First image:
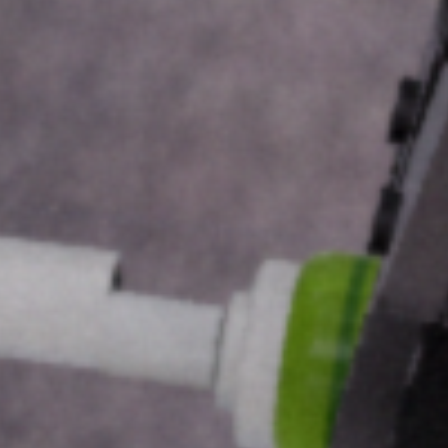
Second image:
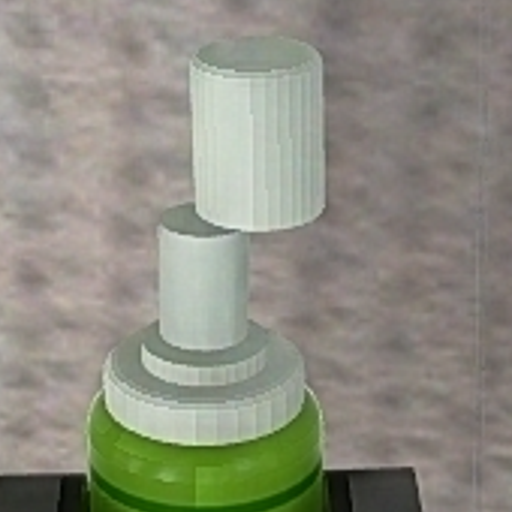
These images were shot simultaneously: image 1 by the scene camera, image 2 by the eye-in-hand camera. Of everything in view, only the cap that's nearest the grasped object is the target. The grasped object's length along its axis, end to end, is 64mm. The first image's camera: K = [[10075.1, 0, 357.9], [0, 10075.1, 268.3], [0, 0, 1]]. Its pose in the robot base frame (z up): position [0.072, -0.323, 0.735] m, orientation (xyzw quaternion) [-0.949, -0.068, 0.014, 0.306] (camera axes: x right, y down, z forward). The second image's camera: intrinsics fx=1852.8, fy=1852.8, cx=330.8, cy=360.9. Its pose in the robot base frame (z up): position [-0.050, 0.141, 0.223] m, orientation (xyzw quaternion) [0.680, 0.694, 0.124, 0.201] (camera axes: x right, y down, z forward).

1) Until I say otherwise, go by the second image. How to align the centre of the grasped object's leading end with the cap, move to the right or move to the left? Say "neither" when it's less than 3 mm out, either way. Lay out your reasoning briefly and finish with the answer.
Leading end at (203, 218), cap at (259, 205)
Gap along the axis ≈ 0.2 mm
Pushed straight in, it lands at (203, 216)
Its miss has a component of 56.2 px to the left
Scale that way ≈ 14.1 px/mm
Offset = 56.2 / 14.1 = 4.0 mm
Answer: right
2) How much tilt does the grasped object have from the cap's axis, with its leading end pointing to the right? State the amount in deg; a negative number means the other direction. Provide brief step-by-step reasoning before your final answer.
Leading end at (203, 218)
20 mm back along its center line: (206, 463)
If it were straight, that would be at (213, 464)
The difference has a component of 7.3 px to the left
At about 13.28 px/mm, that's 7.3 / 13.28 = 0.5 mm
Its back end leans asin(0.5 / 20) = 1° that way, so its leading end points to the right
Answer: 1
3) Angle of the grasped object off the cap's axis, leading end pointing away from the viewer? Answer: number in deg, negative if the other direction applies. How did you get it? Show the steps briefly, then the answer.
Leading end at (203, 218)
20 mm back along its center line: (206, 463)
If it were straight, that would be at (213, 464)
The difference has a component of 1.2 px away from the viewer
At about 6.59 px/mm, that's 1.2 / 6.59 = 0.2 mm
Its back end leans asin(0.2 / 20) = 1° that way, so its leading end points toward the viewer
Answer: -1
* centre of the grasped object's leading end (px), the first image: (106, 331)
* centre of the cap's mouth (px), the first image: (111, 310)
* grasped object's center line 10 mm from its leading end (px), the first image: (235, 350)
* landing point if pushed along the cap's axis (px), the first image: (104, 331)
